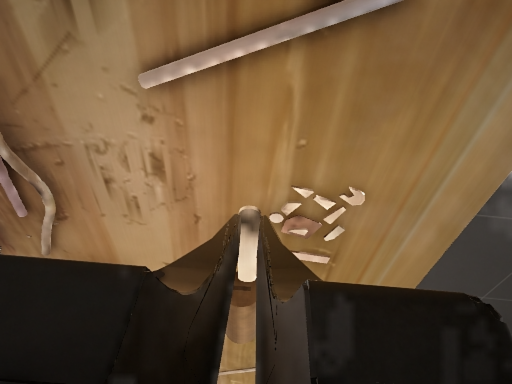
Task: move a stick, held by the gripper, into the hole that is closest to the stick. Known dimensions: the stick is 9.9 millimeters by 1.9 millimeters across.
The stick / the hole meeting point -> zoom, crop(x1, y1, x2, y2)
crop(190, 240, 290, 340)
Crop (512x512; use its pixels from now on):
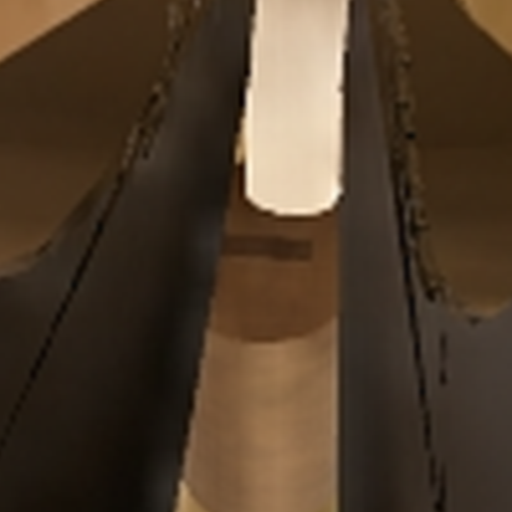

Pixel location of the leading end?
(291, 207)

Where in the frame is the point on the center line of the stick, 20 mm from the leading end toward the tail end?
(296, 103)

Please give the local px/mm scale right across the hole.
8.8

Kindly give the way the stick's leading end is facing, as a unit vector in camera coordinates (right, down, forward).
[-0.05, 0.70, 0.71]

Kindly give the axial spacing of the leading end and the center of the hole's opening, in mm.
13

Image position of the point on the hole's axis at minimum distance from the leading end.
(265, 188)

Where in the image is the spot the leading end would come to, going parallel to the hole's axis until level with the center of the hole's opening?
(289, 265)

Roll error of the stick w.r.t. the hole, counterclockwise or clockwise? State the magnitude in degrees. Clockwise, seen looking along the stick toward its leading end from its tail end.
0 degrees

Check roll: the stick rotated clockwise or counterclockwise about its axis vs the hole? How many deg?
0 degrees

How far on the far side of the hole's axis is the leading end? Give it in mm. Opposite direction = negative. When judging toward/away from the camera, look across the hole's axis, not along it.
-2
